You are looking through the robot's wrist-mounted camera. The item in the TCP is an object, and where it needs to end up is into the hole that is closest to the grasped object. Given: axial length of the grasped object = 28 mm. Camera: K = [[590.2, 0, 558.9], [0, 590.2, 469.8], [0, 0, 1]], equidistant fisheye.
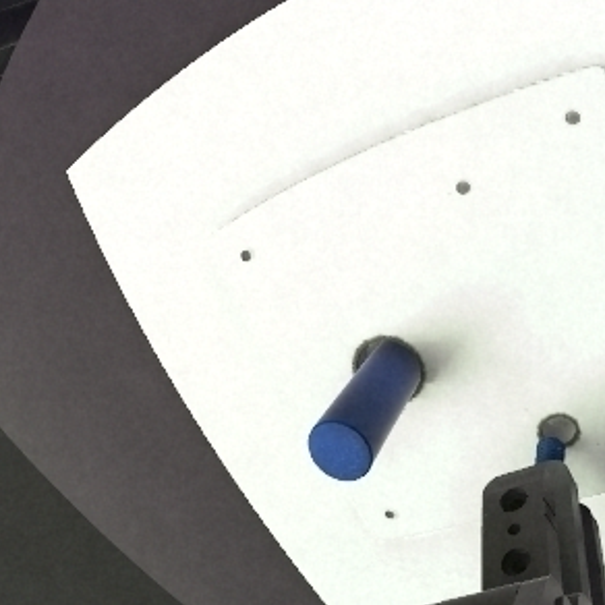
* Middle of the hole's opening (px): (558, 432)
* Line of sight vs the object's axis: 48 degrees
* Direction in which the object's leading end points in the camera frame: [0.06, -0.77, 0.64]
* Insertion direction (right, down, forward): [0.05, -0.58, 0.82]
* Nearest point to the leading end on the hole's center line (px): (558, 436)
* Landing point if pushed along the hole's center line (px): (551, 441)

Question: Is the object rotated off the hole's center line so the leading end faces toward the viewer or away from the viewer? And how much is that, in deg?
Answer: Can't tell exactly from this view: probably between 19 degrees toward and 13 degrees away. A closer look or another angle would help.

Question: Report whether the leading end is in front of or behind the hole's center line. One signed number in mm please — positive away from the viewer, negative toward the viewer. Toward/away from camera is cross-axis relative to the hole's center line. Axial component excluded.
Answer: 3

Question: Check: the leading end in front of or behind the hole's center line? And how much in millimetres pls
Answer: 3 mm behind
